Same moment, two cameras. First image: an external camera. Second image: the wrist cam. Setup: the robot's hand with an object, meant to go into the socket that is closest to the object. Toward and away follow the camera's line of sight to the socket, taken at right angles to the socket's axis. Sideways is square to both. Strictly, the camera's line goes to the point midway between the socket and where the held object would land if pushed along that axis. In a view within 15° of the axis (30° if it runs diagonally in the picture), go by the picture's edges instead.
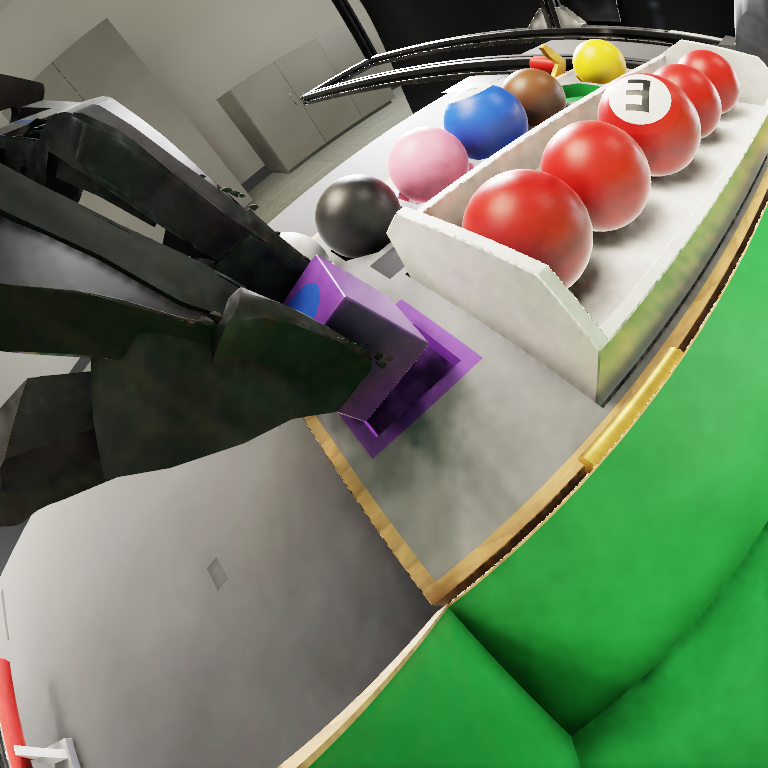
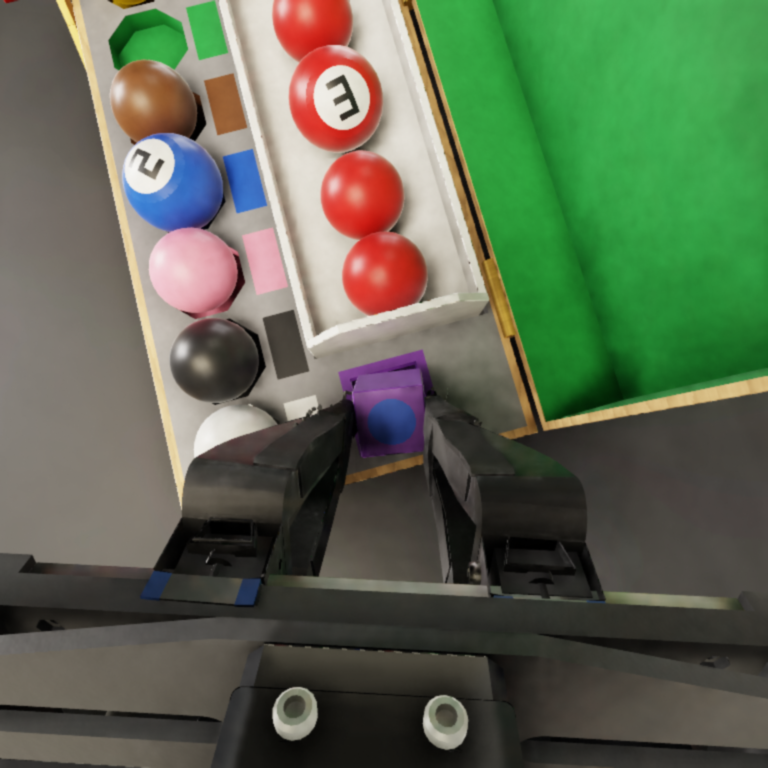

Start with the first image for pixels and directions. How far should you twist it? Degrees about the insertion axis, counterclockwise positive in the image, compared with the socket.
+7

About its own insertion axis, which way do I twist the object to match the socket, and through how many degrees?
Counterclockwise, through 7 degrees.

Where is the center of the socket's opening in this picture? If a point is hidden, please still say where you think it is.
x=388, y=368

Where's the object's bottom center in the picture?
x=378, y=356

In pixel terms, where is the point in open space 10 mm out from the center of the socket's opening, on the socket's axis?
x=369, y=344

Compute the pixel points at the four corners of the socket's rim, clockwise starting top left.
x=327, y=374, x=399, y=312, x=461, y=362, x=375, y=438

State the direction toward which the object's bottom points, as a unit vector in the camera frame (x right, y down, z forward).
[0.71, 0.30, 0.63]

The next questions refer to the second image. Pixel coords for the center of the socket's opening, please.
x=391, y=403

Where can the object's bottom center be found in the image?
x=392, y=401

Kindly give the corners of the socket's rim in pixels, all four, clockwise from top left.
x=349, y=378, x=417, y=361, x=434, y=427, x=366, y=445

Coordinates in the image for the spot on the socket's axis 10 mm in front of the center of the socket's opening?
x=391, y=400

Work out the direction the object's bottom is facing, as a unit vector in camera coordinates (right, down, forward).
[0.03, -0.25, 0.97]

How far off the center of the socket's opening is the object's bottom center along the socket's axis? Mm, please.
6 mm

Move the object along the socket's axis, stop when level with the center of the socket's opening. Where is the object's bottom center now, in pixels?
x=392, y=403

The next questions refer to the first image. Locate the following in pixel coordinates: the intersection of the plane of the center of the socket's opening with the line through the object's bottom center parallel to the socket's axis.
x=388, y=369

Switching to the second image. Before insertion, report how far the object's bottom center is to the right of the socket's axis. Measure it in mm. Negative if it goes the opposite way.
0
